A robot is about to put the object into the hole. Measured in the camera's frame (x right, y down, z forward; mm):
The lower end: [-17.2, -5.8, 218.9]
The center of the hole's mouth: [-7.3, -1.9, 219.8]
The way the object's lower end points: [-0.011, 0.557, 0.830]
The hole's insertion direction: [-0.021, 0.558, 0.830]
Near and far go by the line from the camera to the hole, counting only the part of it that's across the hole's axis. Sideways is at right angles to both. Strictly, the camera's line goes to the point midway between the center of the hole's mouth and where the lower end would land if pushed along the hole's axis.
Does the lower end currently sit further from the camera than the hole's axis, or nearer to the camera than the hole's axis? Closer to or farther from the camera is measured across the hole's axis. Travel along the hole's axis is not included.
further

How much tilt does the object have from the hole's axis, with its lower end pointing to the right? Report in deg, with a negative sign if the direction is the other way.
+1

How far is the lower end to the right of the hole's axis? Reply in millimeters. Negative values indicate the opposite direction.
-9.8
